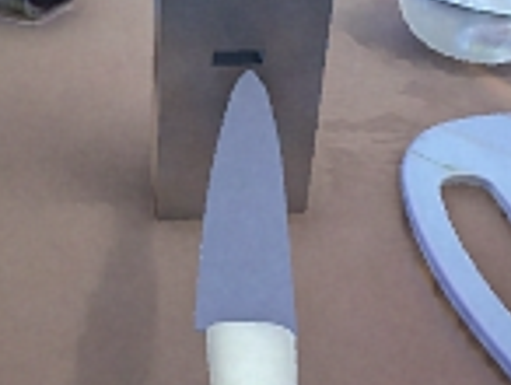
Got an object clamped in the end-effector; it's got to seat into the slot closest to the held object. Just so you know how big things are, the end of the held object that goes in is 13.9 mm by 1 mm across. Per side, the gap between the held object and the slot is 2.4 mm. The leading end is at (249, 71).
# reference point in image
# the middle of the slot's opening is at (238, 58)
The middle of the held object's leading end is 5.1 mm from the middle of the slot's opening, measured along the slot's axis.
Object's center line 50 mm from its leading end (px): (248, 171)
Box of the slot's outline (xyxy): [211, 50, 264, 65]
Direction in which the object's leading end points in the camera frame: [0.04, -0.51, 0.86]
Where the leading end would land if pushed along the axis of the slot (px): (246, 64)
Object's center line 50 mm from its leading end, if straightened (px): (282, 155)

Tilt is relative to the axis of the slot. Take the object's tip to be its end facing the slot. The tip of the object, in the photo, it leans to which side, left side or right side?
right

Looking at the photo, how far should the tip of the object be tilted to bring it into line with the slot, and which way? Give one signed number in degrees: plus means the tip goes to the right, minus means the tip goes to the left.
-12°

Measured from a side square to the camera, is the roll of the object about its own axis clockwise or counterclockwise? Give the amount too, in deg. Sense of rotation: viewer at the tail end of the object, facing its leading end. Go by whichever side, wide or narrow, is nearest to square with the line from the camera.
Clockwise, 7 deg

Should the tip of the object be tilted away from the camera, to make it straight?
Yes

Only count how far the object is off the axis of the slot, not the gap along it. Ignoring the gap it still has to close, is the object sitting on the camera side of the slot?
No
